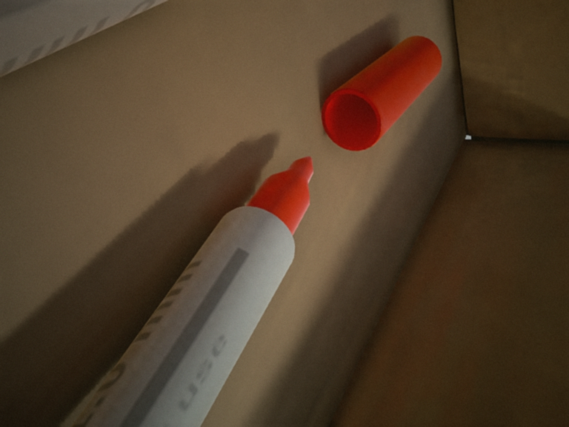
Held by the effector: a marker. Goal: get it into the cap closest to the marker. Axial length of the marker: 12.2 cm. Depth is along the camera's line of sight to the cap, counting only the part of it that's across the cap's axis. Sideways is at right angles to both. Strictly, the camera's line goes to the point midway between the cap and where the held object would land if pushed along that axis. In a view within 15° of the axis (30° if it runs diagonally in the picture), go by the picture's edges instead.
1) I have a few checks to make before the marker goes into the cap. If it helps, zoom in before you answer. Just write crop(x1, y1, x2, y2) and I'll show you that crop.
crop(170, 30, 390, 250)
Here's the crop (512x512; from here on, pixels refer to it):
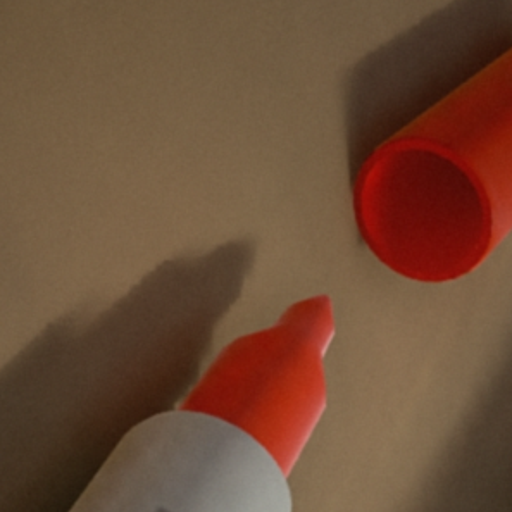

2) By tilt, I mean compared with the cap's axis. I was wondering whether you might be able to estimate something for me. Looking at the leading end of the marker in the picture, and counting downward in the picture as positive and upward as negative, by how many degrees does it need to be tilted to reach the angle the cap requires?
+10°

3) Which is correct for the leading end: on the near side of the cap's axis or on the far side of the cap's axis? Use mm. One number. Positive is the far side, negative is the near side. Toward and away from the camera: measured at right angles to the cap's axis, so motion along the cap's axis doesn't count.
0
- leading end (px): (324, 300)
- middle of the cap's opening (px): (421, 212)
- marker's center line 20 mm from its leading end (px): (207, 482)
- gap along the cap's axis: 16 mm
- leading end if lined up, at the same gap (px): (327, 297)
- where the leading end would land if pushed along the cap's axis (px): (418, 215)
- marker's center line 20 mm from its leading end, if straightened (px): (172, 437)
